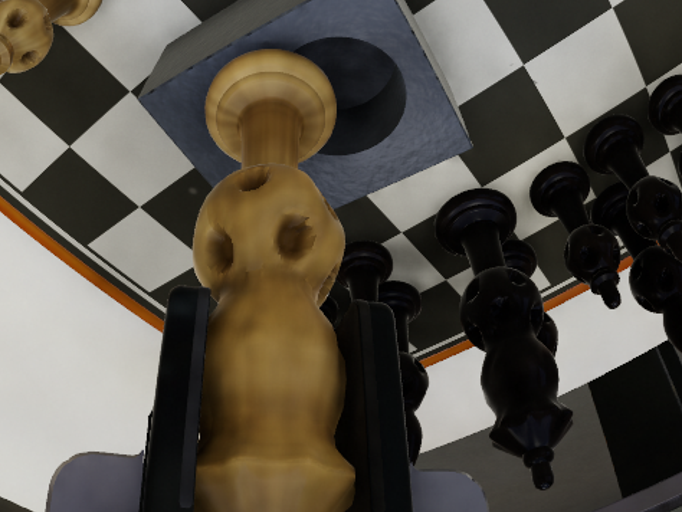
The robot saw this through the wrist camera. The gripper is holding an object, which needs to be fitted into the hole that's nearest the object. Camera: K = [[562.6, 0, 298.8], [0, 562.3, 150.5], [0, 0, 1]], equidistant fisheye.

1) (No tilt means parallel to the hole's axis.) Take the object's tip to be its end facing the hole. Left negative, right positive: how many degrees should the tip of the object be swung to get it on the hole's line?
4°
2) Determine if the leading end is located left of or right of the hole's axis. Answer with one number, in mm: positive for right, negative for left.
-18.3
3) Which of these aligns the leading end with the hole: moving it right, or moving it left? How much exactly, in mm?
Right, 18.3 mm
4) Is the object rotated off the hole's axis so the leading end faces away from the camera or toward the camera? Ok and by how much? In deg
Away, 1°
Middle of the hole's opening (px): (337, 99)
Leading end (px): (270, 105)
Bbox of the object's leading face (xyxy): [206, 47, 334, 157]
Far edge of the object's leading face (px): (270, 157)
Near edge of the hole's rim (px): (343, 36)
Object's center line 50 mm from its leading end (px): (271, 233)
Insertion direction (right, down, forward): [0.03, -0.58, 0.81]
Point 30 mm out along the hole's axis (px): (341, 164)
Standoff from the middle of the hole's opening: 4.7 mm
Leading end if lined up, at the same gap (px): (338, 108)
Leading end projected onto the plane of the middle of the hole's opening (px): (272, 96)
